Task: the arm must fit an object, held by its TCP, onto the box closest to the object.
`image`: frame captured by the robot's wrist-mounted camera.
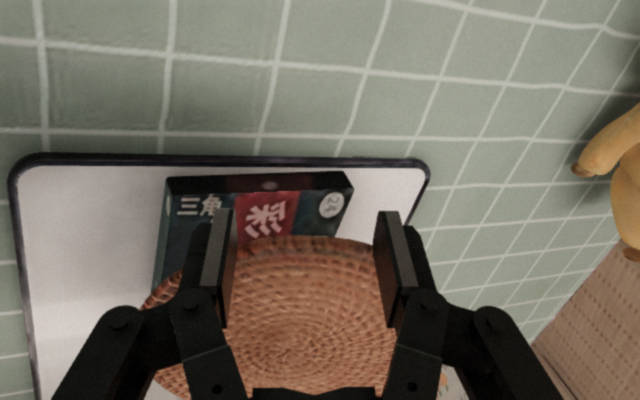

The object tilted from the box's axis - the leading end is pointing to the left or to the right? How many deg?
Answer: 17° right
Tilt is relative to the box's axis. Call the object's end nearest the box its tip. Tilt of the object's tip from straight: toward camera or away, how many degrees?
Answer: Away, 3°
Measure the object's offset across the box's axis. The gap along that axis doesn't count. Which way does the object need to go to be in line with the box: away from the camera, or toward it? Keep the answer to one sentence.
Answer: It needs to go away from the camera.
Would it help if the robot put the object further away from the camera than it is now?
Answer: Yes
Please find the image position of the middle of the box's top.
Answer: [244, 285]
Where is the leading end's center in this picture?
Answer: [295, 342]
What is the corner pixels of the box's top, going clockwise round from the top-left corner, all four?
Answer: [174, 186], [356, 190], [288, 348], [146, 369]
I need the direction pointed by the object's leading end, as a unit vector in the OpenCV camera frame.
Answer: [-0.06, -0.66, 0.75]
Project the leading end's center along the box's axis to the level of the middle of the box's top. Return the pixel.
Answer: [267, 266]
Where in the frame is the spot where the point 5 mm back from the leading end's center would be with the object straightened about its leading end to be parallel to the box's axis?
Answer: [299, 351]
